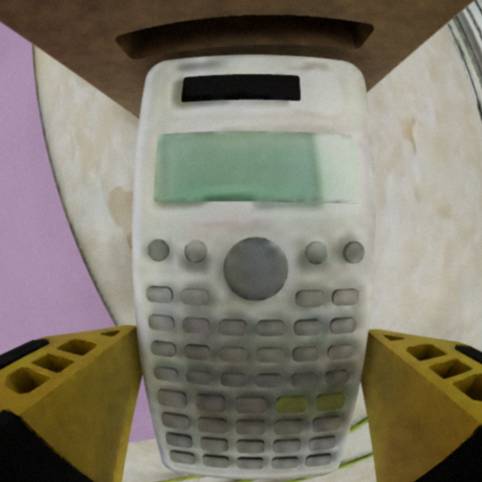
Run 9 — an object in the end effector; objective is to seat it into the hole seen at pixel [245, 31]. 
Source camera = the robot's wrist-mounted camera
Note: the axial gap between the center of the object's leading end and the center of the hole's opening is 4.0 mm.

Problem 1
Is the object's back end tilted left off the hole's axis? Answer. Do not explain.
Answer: Yes
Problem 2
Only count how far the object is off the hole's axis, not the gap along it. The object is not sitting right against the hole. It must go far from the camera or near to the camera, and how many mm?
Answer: Near to the camera, by 14.4 mm.
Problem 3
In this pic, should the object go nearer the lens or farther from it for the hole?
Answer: Nearer
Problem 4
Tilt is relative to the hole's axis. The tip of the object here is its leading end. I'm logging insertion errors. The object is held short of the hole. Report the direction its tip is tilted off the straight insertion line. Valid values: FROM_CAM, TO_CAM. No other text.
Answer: FROM_CAM
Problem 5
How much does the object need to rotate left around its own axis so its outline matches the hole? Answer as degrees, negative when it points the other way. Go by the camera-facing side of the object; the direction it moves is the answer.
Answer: -2
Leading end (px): (254,61)
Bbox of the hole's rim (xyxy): [111, 25, 377, 60]
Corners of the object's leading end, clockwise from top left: (155,59), (354,60), (345,75), (164,74)
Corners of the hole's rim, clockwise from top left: (111,36), (377,25), (358,49), (131,60)
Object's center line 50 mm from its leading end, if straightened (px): (263,195)
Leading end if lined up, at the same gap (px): (246,40)
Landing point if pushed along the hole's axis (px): (254,52)
